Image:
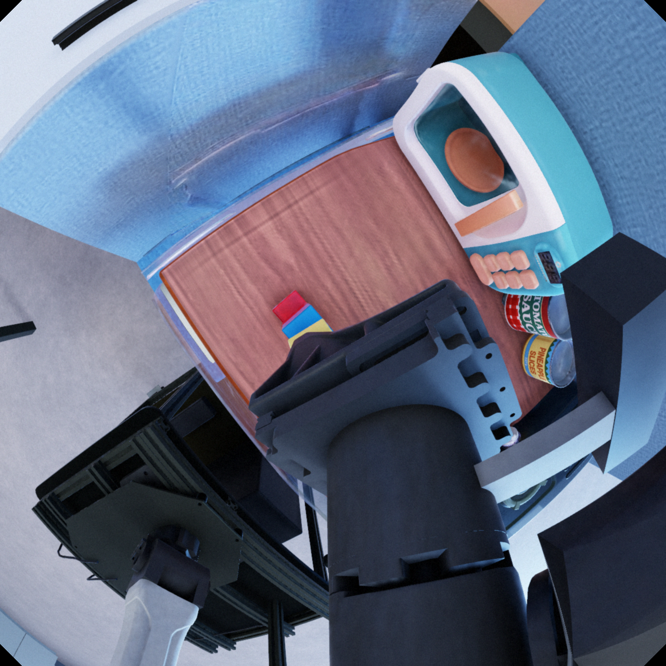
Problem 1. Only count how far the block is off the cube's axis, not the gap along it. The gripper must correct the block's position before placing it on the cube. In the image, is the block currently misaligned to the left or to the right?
To the right

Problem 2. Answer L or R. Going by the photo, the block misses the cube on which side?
R

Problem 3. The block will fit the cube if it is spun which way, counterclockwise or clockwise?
counterclockwise

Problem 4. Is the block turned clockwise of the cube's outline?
Yes.

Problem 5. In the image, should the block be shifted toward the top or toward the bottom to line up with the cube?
Toward the top
